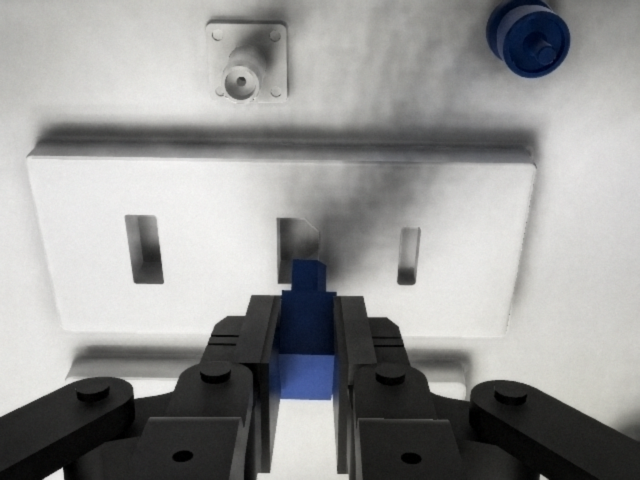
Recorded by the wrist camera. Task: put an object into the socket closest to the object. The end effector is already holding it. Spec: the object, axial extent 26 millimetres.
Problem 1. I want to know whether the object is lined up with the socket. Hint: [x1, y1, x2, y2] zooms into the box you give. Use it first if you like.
[130, 140, 410, 420]
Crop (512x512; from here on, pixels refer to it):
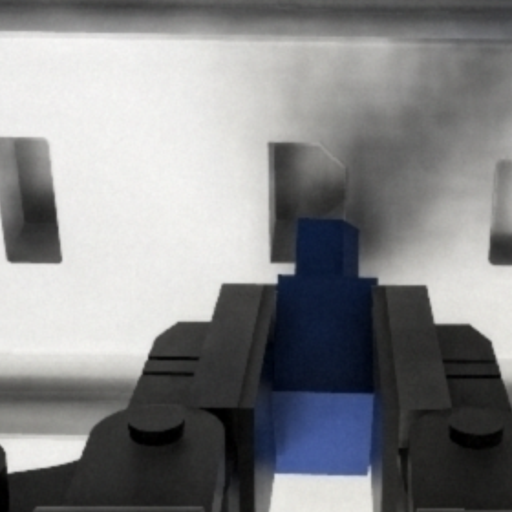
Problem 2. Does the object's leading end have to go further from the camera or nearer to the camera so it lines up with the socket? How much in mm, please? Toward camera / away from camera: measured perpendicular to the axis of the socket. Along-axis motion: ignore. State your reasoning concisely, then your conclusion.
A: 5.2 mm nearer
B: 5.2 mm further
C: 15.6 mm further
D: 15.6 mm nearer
Leading end at (326, 256), socket at (307, 204)
Gap along the axis ≈ 4.4 mm
Pushed straight in, it lands at (326, 238)
Its miss has a component of 33.0 px further from the camera
Scale that way ≈ 6.34 px/mm
Offset = 33.0 / 6.34 = 5.2 mm
Answer: A
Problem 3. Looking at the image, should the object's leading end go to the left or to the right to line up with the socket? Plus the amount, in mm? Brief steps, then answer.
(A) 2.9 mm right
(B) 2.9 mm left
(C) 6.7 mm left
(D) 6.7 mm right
Leading end at (326, 256), socket at (307, 204)
Gap along the axis ≈ 4.4 mm
Pushed straight in, it lands at (326, 238)
Its miss has a component of 21.3 px to the right
Scale that way ≈ 7.45 px/mm
Offset = 21.3 / 7.45 = 2.9 mm
Answer: B
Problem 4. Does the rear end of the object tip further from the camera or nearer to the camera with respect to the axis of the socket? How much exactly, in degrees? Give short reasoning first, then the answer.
If it were straight, the object would be seen about 33° from end-on
It's seen about 55° from end-on
Its rear end leans 55 - 33 = 22° further from the camera, so its leading end points nearer to the camera
Answer: 22 degrees further
